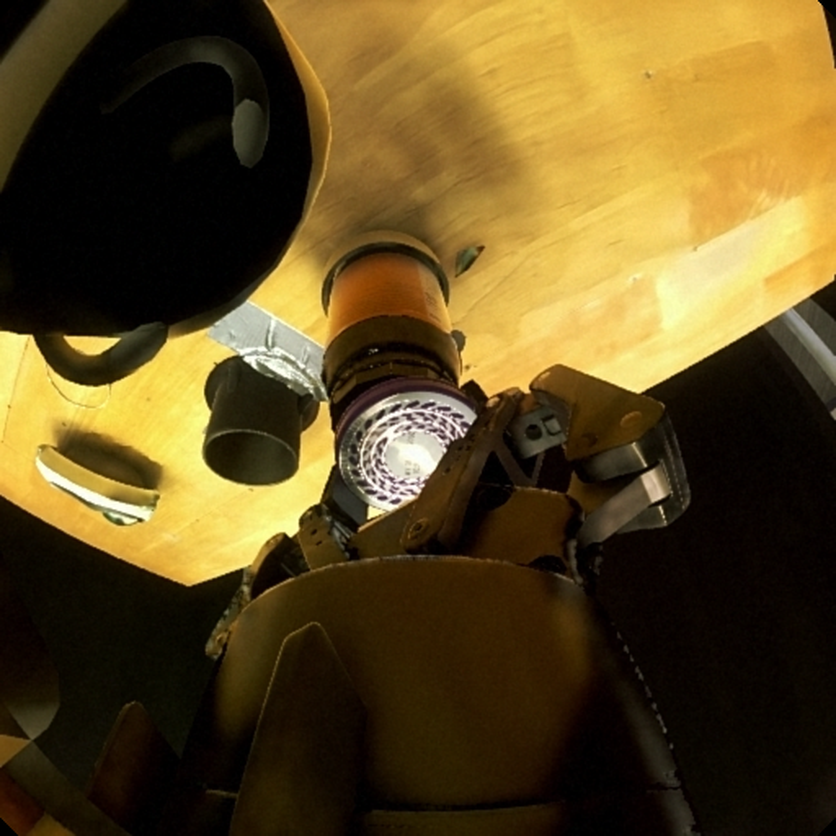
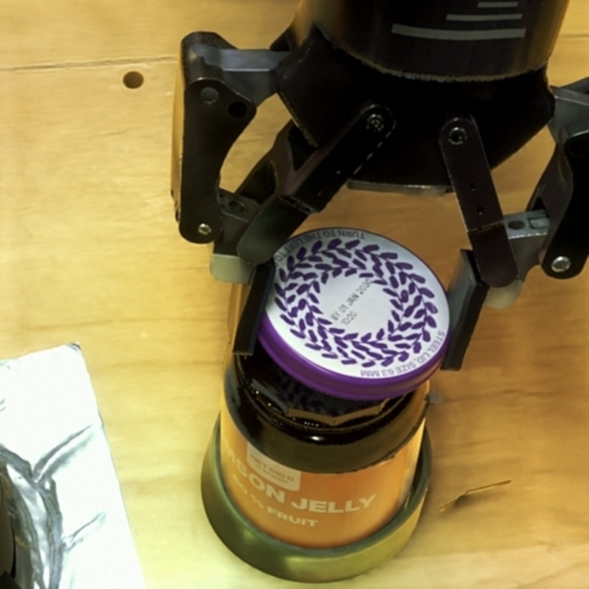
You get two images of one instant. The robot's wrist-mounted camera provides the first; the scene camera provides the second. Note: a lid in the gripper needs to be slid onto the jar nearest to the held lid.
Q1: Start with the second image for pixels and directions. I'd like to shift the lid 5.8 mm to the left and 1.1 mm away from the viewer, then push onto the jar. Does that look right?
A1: No. Swing the lid's tail end 9° to the left and 14° toward the viewer, pivoting on its leading end. Then make that move, and push it straight on.
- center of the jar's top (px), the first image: (395, 423)
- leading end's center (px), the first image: (411, 445)
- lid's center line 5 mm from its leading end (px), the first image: (413, 452)
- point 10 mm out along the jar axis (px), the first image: (397, 440)
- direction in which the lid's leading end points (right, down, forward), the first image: [-0.15, -0.52, 0.84]
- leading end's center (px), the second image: (349, 319)
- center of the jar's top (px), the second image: (330, 334)
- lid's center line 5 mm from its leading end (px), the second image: (353, 309)
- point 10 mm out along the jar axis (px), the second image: (331, 321)
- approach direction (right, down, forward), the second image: [-0.03, 0.46, 0.89]
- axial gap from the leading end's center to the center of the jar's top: 14.5 mm
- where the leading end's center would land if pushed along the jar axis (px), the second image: (347, 339)
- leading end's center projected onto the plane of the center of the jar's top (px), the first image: (408, 420)
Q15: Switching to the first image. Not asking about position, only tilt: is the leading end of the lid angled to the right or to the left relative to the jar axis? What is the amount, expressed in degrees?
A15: left, 4°
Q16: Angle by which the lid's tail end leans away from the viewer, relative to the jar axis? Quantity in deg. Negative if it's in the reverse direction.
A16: -16
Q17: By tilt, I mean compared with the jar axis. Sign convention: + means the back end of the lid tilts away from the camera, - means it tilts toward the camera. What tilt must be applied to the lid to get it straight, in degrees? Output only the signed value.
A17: +16
